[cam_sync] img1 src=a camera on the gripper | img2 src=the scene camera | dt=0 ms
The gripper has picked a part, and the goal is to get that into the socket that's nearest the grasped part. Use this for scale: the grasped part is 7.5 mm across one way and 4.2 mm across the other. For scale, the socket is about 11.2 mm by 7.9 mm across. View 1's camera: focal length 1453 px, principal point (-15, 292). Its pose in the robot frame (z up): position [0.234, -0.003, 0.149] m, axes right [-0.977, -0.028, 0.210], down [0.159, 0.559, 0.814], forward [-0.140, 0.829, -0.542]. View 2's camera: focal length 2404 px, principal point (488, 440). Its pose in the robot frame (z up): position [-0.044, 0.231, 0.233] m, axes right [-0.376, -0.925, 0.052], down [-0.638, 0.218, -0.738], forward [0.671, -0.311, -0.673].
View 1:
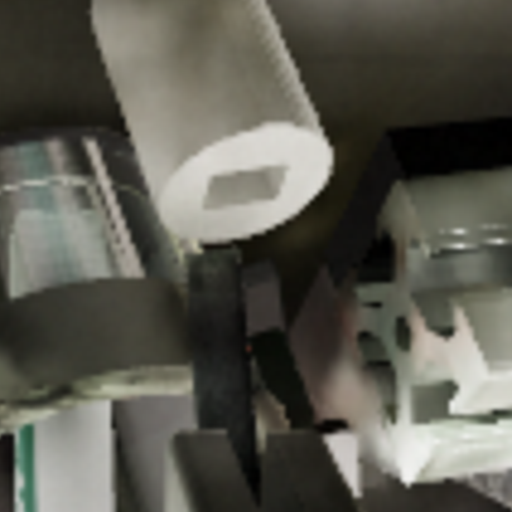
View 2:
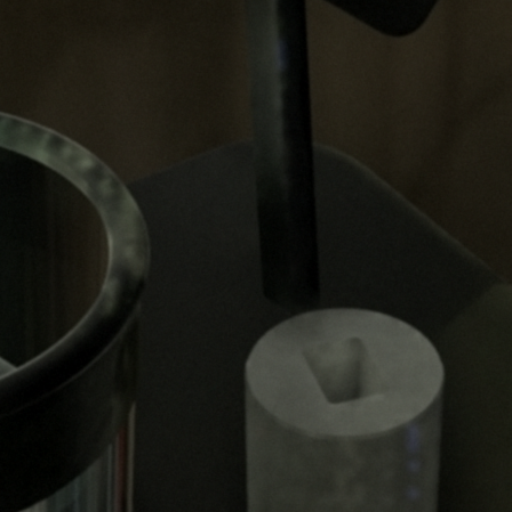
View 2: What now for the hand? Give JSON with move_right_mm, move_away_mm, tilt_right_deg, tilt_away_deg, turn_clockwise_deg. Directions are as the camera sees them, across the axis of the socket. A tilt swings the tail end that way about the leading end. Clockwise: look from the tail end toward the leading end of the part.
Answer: {"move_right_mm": 6.6, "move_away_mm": -4.1, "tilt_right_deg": 3, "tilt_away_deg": -14, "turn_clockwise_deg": 13}
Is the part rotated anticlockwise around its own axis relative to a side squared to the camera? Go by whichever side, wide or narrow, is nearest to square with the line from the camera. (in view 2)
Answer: Yes
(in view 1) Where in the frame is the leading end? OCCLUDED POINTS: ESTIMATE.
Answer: (212, 257)
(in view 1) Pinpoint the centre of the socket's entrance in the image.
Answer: (245, 187)
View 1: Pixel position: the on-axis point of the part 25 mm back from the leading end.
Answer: (225, 417)
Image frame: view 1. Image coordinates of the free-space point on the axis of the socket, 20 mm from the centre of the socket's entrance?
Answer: (292, 308)
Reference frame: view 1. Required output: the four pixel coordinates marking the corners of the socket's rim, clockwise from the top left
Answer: (210, 175), (289, 162), (278, 199), (201, 211)
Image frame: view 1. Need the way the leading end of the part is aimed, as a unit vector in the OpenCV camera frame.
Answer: [0.03, -0.81, 0.58]
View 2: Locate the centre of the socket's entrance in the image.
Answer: (344, 370)
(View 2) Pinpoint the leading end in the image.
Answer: (291, 303)
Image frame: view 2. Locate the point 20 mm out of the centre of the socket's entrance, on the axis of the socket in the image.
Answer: (346, 242)
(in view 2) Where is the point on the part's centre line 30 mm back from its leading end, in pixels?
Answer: (278, 72)
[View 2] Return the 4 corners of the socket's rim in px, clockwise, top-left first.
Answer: (299, 349), (359, 336), (390, 391), (329, 405)
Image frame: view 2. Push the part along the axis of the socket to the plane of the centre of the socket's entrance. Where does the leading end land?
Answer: (292, 348)
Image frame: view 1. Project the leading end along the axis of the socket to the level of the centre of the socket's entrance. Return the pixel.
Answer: (197, 215)
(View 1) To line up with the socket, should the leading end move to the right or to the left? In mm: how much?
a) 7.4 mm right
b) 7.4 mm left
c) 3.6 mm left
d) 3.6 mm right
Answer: a
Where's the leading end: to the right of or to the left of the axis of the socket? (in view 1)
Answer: Left
